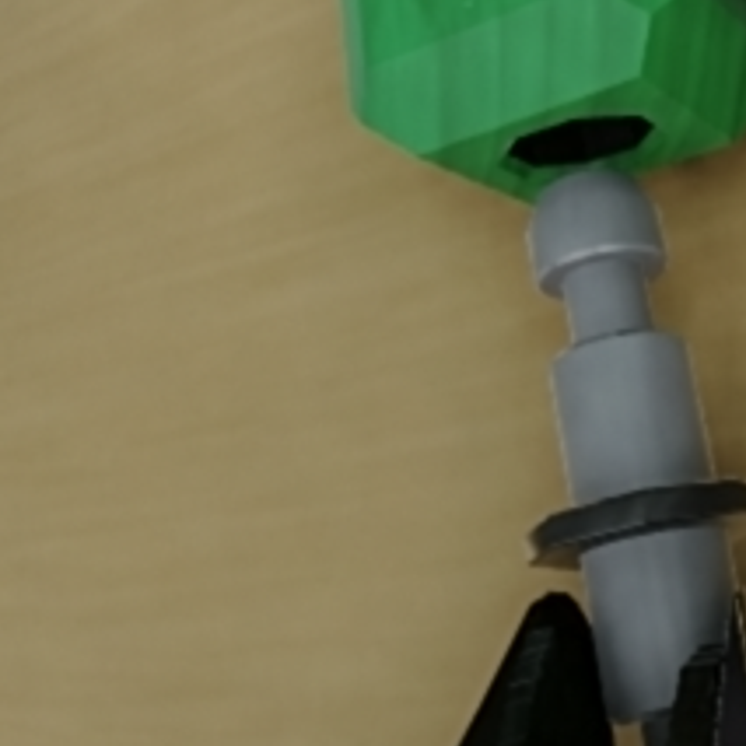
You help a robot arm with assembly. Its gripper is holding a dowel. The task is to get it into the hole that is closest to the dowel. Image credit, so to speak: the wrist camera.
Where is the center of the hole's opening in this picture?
(580, 147)
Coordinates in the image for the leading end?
(586, 190)
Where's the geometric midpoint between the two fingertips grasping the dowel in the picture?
(666, 590)
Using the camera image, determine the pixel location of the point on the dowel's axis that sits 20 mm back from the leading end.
(634, 445)
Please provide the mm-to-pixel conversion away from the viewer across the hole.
4.3
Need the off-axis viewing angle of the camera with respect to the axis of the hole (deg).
71
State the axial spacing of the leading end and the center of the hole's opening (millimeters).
3.4
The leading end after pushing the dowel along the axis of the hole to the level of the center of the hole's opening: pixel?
(579, 148)
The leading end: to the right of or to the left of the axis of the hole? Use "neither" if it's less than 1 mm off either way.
neither
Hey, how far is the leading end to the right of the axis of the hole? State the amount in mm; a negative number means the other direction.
-0.1
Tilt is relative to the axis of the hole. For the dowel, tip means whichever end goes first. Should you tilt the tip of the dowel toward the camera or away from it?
toward
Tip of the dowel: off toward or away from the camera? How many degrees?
Away, 8°
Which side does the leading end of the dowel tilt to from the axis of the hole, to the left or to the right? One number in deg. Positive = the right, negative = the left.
0
